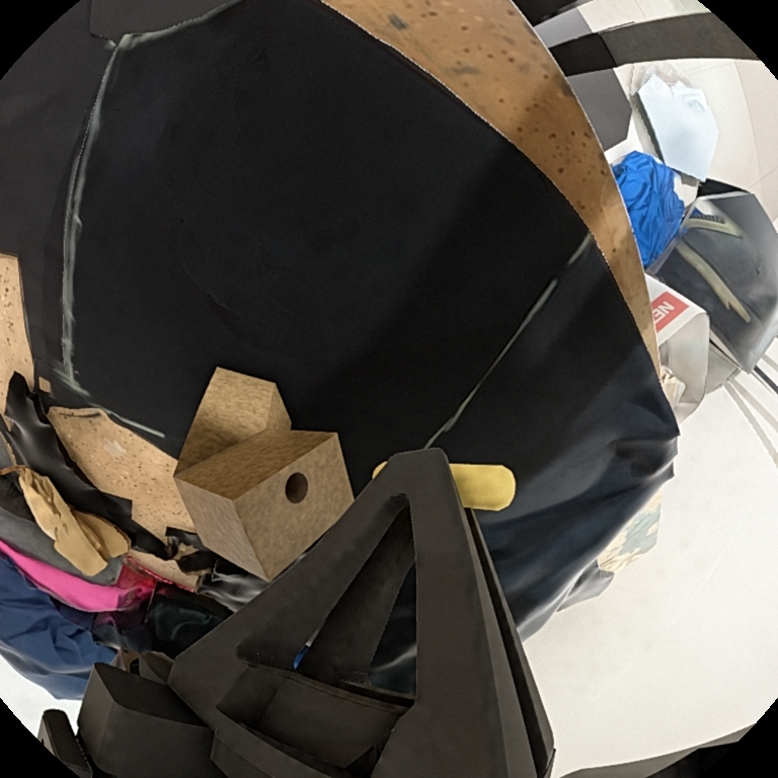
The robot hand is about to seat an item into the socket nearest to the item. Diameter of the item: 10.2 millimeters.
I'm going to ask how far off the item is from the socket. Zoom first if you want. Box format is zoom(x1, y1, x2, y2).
zoom(200, 300, 530, 630)
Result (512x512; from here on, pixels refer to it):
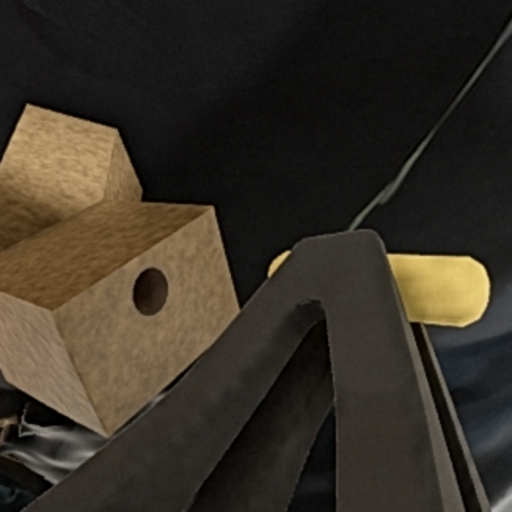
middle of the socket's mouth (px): [150, 291]
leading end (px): [277, 275]
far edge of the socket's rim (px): [168, 294]
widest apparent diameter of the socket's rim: 49 px
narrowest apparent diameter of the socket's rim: 35 px
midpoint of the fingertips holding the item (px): [353, 256]
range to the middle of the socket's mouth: 12.0 cm
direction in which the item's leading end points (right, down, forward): [-0.79, 0.07, 0.61]
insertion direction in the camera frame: [-0.86, 0.04, 0.51]
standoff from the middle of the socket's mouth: 32 mm
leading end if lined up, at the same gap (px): [274, 315]
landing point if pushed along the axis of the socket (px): [154, 258]
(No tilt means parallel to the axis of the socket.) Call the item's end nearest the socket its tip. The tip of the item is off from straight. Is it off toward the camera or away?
away
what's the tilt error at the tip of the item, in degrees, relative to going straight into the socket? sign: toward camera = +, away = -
-7°
